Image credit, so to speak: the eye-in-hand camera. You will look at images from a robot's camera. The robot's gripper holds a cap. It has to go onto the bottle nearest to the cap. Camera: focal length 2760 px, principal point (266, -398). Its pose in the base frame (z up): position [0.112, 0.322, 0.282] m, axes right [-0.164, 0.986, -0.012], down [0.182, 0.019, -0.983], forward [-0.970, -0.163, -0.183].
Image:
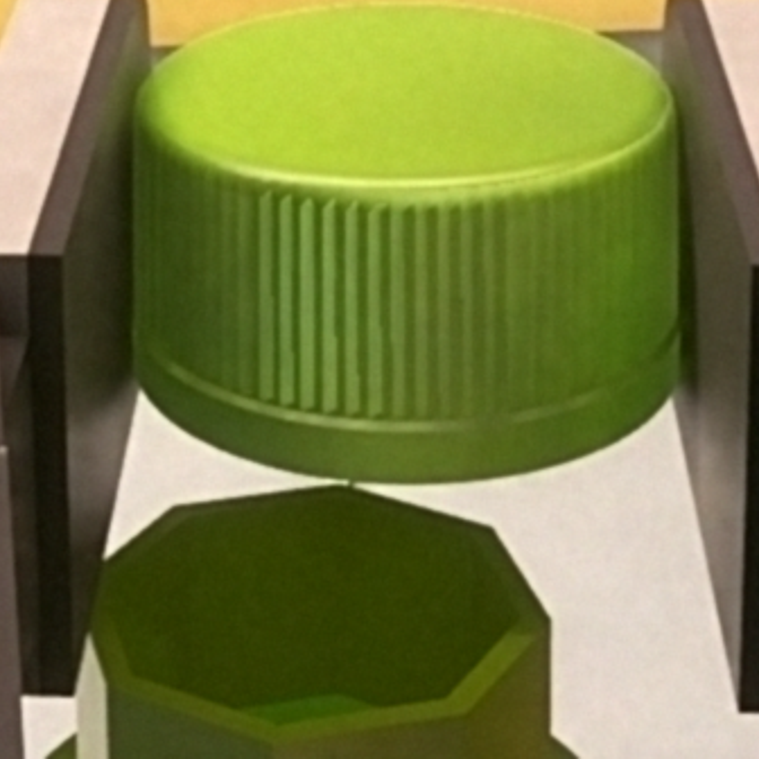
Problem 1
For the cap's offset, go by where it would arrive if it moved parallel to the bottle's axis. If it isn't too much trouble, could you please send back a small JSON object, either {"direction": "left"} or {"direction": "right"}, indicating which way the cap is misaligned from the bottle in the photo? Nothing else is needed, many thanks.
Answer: {"direction": "right"}

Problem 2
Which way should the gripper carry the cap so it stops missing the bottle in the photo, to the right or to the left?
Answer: It should carry it to the left.

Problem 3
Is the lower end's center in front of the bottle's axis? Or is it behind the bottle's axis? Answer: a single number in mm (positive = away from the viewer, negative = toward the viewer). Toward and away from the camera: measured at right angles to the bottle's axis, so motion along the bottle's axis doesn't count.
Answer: +12.2

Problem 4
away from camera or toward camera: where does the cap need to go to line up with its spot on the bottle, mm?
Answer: toward camera, 12.2 mm

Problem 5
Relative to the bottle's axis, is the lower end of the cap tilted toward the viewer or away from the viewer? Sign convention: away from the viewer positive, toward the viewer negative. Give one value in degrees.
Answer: 0

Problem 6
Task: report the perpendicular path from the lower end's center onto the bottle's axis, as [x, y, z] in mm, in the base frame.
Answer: [12.7, -3.5, 0.0]

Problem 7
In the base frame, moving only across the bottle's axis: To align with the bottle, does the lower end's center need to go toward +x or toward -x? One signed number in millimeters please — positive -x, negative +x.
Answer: -12.7

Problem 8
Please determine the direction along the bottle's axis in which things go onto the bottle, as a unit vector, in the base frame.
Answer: [0.00, 0.00, -1.00]

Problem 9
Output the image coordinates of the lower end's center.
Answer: (405, 354)

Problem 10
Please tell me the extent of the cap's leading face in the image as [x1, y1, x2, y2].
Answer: [133, 244, 680, 486]

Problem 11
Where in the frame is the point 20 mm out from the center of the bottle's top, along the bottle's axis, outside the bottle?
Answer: (306, 237)

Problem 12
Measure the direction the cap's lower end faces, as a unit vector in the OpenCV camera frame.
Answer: [0.01, 0.98, 0.18]

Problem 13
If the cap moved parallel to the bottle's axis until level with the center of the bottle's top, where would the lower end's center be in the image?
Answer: (405, 485)

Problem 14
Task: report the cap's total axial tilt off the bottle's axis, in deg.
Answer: 0 deg
